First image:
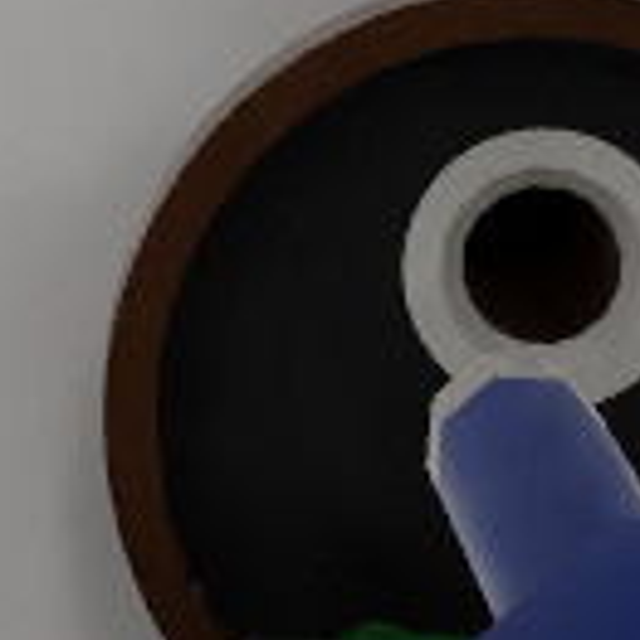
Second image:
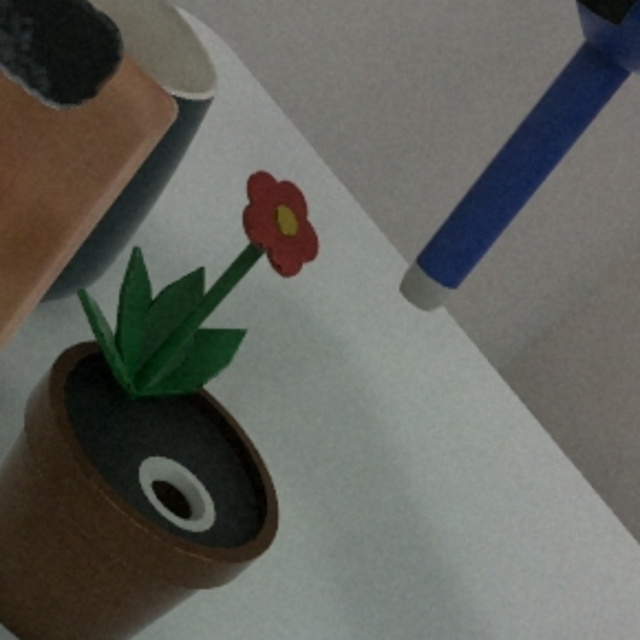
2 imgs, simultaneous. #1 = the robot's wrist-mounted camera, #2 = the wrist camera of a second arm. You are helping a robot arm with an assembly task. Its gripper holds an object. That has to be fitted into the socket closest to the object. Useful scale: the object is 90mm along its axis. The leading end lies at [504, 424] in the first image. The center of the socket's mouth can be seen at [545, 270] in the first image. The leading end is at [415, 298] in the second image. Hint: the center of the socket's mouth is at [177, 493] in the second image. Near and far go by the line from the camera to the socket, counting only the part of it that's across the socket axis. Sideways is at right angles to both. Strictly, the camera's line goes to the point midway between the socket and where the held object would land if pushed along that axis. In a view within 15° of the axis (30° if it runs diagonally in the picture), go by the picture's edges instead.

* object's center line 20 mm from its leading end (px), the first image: [561, 532]
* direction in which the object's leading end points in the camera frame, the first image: [-0.03, -0.06, 1.00]
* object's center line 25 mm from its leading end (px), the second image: [493, 201]
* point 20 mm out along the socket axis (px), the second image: [230, 439]
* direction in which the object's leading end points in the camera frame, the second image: [-0.49, 0.67, 0.55]
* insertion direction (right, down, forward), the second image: [-0.59, 0.60, 0.55]
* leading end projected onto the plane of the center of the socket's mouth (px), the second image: [210, 502]
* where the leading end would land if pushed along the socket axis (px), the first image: [417, 238]
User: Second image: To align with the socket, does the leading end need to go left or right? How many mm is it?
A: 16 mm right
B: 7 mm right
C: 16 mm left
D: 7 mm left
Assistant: D
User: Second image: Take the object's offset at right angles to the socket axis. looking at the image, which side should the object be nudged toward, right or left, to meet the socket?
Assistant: left
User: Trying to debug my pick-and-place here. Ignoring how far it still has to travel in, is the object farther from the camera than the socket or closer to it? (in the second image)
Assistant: Farther
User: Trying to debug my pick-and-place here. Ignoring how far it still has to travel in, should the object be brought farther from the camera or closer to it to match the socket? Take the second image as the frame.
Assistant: Closer
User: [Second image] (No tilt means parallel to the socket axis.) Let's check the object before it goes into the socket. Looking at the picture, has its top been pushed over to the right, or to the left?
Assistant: Left
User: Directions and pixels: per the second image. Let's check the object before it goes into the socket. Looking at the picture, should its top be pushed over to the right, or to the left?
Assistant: Right
